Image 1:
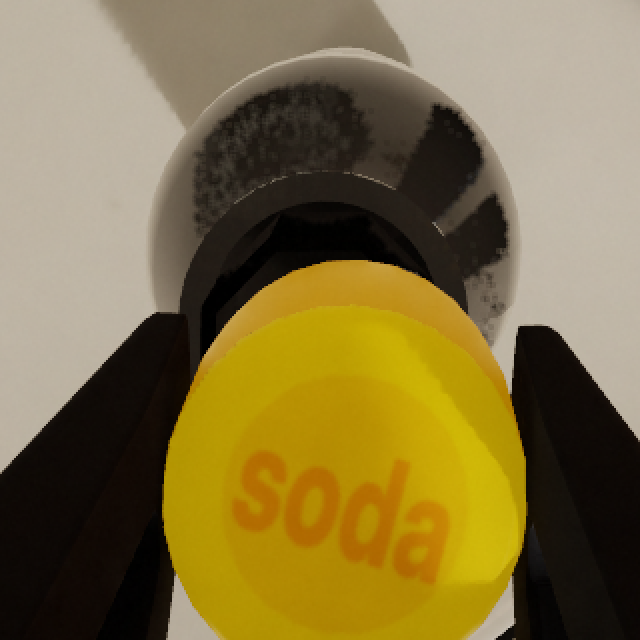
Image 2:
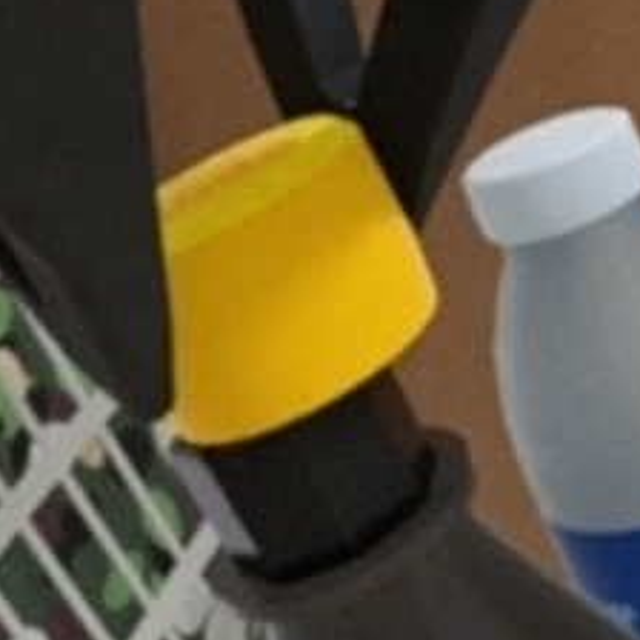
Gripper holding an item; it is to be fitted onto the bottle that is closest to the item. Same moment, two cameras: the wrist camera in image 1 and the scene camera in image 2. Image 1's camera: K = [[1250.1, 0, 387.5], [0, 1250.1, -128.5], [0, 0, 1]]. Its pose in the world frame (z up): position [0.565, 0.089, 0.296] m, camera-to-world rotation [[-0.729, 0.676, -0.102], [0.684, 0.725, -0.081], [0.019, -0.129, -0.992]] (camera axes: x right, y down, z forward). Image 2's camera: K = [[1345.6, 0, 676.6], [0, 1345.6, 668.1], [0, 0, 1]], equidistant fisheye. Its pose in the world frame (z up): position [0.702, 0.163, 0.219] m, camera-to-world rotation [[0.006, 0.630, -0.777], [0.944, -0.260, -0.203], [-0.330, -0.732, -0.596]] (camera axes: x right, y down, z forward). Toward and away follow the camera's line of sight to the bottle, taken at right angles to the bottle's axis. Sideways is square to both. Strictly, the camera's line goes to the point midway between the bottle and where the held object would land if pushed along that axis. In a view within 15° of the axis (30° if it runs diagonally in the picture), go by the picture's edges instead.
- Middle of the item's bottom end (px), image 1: (350, 418)
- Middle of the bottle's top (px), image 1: (318, 357)
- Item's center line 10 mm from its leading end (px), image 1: (347, 458)
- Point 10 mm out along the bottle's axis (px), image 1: (314, 387)
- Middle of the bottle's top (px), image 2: (269, 391)
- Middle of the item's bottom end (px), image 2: (303, 356)
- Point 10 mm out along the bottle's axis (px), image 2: (221, 305)
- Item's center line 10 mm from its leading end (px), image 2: (255, 266)
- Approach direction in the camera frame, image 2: [0.33, 0.73, 0.60]
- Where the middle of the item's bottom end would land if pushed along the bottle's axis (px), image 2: (315, 377)
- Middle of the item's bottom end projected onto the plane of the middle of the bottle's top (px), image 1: (351, 410)
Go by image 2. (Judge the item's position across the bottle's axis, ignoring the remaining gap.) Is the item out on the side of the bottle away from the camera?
No
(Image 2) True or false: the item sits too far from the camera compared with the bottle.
False
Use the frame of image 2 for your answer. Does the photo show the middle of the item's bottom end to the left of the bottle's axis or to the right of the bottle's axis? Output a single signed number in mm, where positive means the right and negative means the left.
4.5
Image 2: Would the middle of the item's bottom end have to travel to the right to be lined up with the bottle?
No
